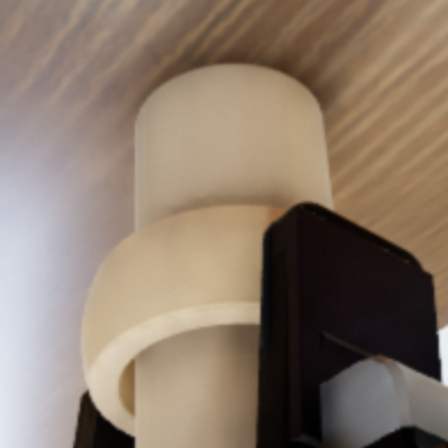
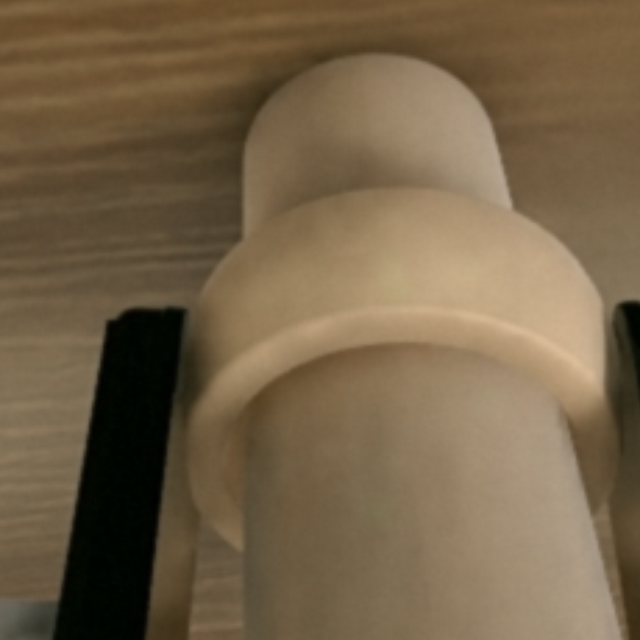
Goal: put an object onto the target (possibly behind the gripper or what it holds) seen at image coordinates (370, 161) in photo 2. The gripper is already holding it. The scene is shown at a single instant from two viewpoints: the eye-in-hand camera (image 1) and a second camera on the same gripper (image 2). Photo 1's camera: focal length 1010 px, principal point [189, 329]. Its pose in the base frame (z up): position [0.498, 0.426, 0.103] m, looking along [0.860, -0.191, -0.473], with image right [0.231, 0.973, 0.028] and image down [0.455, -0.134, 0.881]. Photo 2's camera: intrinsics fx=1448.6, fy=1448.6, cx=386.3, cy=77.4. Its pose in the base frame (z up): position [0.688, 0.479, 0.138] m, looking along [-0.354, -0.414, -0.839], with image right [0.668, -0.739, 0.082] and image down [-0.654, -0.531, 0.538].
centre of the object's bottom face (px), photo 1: [234, 294]
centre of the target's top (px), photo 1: [228, 130]
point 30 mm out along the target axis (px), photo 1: [238, 296]
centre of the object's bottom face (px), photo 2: [397, 337]
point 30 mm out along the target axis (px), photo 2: [392, 339]
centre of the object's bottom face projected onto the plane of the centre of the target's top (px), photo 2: [375, 163]
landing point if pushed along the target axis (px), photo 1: [224, 132]
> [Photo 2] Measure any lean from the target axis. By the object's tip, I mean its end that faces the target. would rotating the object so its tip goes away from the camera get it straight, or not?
yes
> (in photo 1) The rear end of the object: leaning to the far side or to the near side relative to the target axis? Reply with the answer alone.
near side
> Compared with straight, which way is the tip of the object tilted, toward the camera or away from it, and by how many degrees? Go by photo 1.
Away from the camera, 5°
